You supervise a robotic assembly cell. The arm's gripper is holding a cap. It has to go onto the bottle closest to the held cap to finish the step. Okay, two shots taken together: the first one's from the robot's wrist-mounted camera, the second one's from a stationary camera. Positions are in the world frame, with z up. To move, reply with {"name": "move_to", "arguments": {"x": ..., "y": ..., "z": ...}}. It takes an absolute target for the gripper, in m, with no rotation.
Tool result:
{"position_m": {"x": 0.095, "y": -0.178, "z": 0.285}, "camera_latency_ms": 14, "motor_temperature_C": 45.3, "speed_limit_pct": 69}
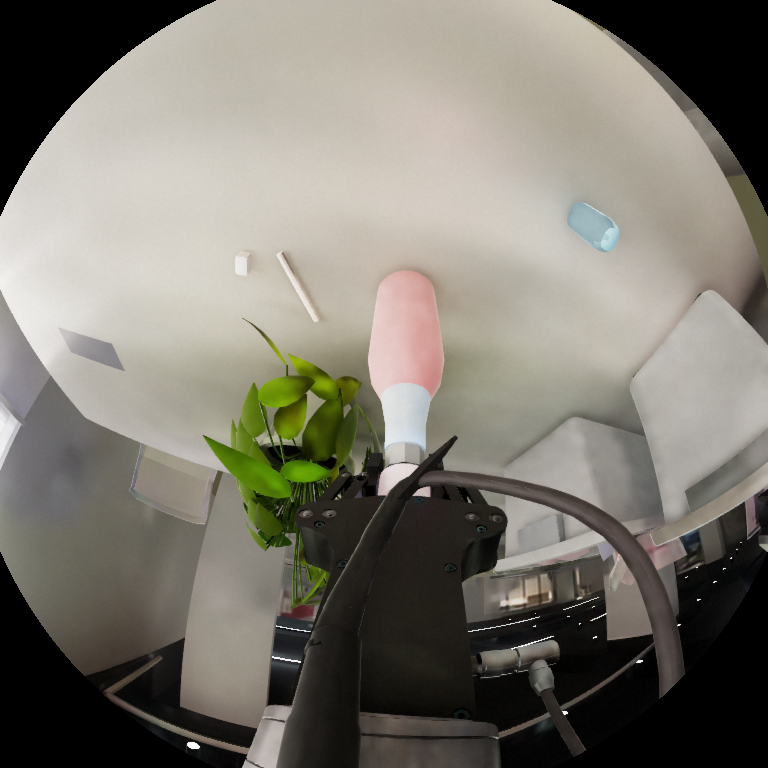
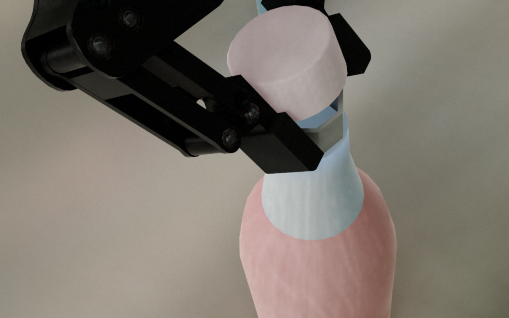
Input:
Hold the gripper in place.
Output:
{"name": "move_to", "arguments": {"x": 0.095, "y": -0.178, "z": 0.285}}
